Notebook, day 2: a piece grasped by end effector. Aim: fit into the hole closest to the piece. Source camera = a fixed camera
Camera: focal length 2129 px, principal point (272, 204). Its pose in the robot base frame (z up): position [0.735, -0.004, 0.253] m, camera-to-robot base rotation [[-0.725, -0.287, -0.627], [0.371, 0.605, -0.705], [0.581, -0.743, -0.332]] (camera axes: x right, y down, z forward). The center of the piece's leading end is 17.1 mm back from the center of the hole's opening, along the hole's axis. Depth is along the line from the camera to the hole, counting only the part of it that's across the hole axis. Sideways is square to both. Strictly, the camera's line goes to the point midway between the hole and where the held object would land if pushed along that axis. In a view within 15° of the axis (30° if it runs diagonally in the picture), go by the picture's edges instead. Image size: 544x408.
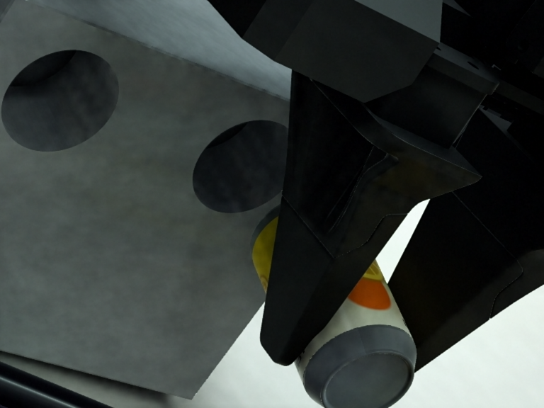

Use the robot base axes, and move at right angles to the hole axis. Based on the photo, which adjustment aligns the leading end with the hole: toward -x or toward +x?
+x
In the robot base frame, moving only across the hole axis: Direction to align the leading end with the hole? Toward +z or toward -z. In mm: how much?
+z, 3.4 mm
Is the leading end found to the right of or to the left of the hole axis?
right
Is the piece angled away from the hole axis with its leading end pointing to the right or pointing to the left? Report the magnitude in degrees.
right, 6.4°
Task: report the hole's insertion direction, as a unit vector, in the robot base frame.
[0.00, -1.00, 0.00]
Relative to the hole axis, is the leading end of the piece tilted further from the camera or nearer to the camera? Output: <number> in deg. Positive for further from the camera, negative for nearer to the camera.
-1.8
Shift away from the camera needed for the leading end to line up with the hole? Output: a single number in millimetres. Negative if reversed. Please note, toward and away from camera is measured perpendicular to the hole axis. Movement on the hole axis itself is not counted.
-13.3
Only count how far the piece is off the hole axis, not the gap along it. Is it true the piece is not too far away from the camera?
No
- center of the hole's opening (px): (246, 167)
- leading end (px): (301, 232)
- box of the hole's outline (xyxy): [192, 120, 299, 213]
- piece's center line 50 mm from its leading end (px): (363, 378)
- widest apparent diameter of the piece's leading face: 111 px
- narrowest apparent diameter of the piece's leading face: 74 px
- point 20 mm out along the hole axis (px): (275, 215)
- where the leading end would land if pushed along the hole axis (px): (276, 192)
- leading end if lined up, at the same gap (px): (271, 208)
